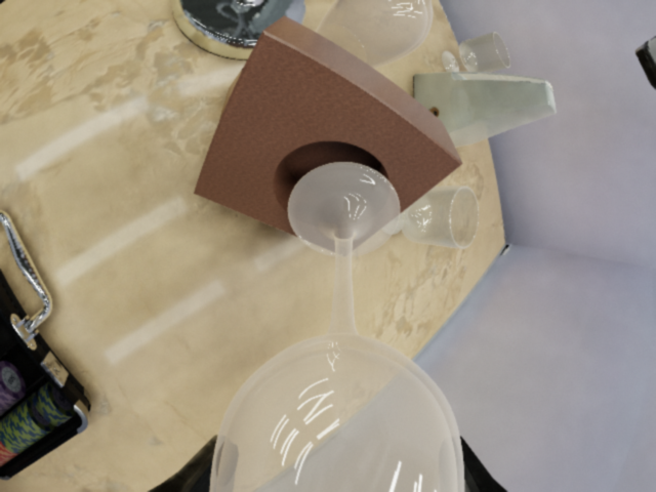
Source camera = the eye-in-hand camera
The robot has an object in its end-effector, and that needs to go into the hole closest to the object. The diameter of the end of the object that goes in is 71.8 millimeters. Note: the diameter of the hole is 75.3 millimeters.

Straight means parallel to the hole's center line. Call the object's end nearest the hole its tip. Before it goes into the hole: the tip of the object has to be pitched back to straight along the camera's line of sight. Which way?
Toward the lens
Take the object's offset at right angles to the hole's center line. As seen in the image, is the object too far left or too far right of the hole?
Too far right
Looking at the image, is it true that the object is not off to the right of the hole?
No
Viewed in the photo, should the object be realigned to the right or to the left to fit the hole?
Left
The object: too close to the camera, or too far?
Too far
